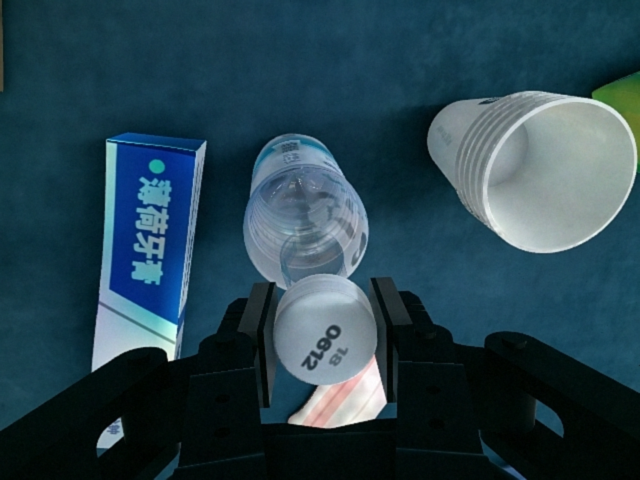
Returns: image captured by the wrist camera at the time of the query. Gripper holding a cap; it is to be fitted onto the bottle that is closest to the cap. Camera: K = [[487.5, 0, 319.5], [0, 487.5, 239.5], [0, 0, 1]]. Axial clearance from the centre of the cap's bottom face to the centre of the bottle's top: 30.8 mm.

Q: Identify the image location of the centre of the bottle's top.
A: (315, 274)
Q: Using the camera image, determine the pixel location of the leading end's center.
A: (324, 317)
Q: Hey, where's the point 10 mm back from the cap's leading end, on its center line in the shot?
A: (324, 331)
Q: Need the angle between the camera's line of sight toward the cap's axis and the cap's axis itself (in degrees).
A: 25
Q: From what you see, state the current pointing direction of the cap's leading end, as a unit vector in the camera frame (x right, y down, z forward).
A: [-0.01, -0.28, 0.96]
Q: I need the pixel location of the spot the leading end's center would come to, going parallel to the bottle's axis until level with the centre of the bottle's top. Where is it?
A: (315, 274)
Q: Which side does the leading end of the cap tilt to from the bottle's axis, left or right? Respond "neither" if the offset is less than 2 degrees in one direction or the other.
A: right
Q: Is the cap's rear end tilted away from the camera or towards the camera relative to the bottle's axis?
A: towards
